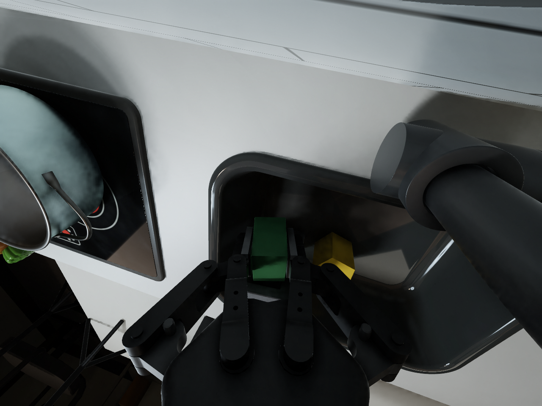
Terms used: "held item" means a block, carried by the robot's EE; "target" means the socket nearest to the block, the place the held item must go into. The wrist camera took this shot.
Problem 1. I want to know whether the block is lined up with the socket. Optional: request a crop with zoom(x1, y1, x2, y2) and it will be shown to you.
zoom(220, 210, 330, 320)
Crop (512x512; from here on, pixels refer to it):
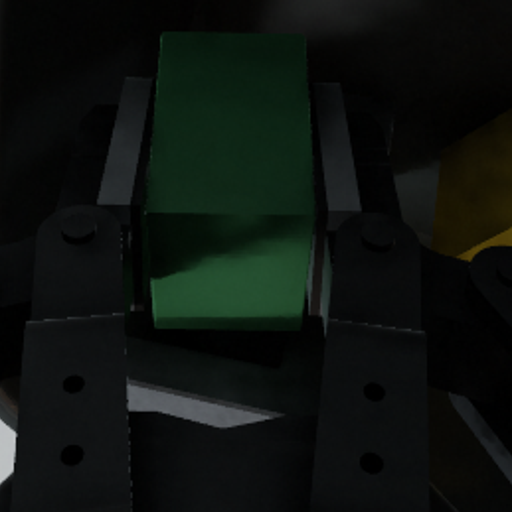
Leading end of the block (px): x=229, y=235
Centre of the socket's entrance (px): x=227, y=264
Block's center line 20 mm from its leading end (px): x=230, y=174
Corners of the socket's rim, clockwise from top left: x=185, y=179, x=318, y=204, x=279, y=369, x=122, y=335
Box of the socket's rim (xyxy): [122, 179, 318, 369]
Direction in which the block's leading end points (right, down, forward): [-0.02, 0.74, 0.67]
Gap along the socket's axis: 6 mm
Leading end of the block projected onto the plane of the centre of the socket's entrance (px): x=228, y=257
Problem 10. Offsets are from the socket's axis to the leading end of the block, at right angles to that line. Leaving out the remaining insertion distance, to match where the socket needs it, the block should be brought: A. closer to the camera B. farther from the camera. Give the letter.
A
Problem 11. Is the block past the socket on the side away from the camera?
Yes
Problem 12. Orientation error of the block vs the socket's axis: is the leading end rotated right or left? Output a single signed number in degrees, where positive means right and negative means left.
0
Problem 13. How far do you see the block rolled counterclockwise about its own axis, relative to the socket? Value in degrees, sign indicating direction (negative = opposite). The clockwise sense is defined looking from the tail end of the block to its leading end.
13
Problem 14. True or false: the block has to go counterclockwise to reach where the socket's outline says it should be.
False.
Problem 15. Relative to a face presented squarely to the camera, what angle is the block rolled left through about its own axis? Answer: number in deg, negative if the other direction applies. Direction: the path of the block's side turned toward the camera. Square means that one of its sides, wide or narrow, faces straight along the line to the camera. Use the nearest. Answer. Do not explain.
0
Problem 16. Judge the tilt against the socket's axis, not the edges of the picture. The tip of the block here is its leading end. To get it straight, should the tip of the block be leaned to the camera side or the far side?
Lean it 12° to the camera side.
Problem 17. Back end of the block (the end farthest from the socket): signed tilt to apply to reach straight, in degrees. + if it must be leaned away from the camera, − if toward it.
12°
